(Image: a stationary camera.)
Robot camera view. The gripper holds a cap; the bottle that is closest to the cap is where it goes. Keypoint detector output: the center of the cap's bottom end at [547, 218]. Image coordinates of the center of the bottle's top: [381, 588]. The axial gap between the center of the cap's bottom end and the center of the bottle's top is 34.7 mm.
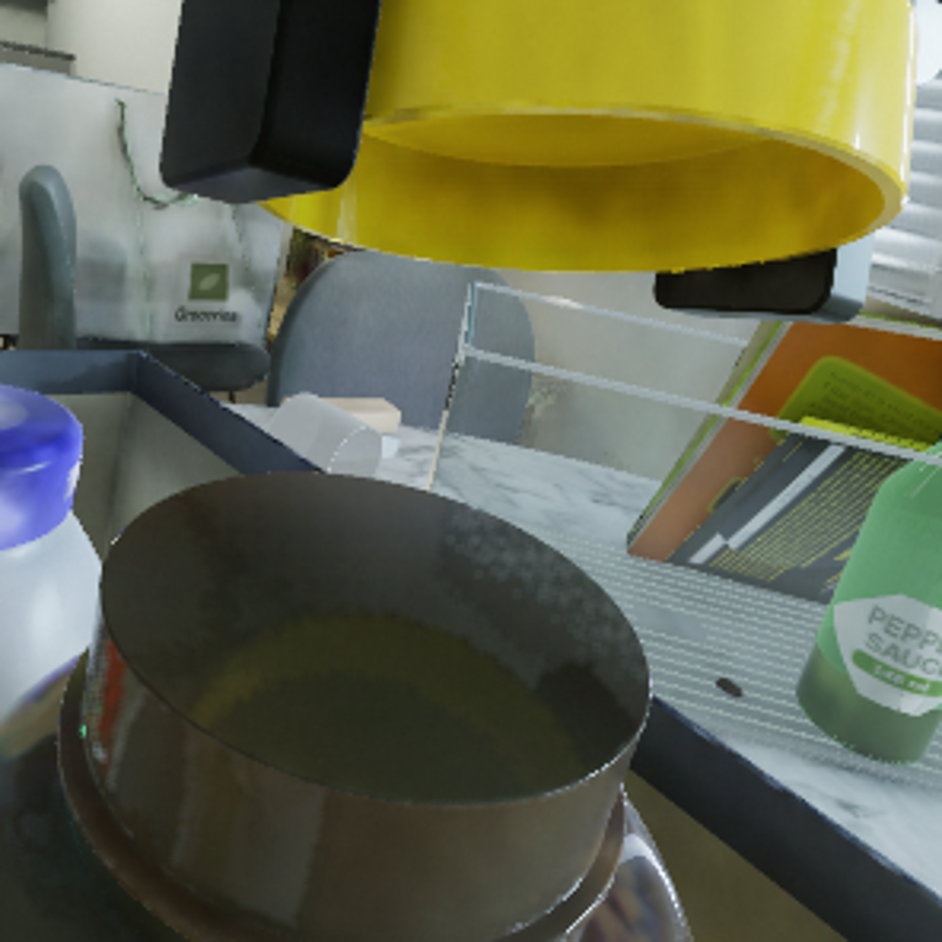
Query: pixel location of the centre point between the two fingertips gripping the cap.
[533, 307]
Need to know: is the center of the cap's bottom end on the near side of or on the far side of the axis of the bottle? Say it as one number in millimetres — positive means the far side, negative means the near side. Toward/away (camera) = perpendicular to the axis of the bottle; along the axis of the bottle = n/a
+12.3
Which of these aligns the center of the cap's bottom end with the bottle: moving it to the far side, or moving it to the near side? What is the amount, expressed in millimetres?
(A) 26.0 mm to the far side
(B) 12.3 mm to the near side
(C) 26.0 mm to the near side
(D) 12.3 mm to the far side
B
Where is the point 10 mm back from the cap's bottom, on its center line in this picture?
[555, 113]
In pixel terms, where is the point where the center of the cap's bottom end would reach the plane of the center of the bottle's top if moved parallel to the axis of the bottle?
[461, 548]
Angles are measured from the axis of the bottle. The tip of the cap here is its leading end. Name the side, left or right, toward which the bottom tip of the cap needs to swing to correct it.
left
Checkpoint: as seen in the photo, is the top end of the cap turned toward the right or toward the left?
left
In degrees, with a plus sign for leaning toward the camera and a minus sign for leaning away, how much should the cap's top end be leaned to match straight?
+19°
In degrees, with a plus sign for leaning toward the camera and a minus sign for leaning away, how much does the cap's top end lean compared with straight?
-19°
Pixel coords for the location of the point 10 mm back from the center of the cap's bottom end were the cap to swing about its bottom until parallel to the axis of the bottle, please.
[576, 108]
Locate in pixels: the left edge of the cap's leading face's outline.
[248, 202]
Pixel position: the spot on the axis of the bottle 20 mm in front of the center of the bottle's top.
[429, 384]
